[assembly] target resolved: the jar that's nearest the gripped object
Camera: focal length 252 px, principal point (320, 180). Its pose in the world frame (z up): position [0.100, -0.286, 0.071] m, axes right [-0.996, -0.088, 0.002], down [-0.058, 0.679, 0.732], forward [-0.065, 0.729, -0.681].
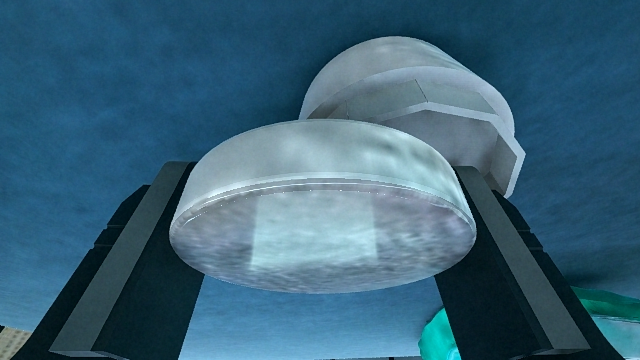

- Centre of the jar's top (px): (401, 198)
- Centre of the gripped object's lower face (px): (322, 212)
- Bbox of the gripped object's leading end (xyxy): [188, 115, 456, 255]
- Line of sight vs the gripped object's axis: 61.3°
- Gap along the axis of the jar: 3.2 mm
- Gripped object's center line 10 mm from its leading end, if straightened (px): (322, 253)
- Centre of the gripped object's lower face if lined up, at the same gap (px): (404, 209)
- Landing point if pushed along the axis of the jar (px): (321, 201)
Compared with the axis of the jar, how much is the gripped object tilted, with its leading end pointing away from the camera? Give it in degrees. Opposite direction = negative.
-6.7
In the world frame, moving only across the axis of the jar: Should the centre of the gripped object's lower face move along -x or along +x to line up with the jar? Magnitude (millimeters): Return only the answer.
-x, 18.4 mm
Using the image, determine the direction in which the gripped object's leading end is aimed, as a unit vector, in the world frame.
[0.01, -0.12, -0.99]
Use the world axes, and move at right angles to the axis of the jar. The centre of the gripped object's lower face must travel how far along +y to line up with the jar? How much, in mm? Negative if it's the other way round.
-2.6
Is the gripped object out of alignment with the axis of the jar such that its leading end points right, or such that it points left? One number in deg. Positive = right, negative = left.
+1.2
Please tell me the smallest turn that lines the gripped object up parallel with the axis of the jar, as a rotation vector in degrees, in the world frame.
[7, 1, 0]
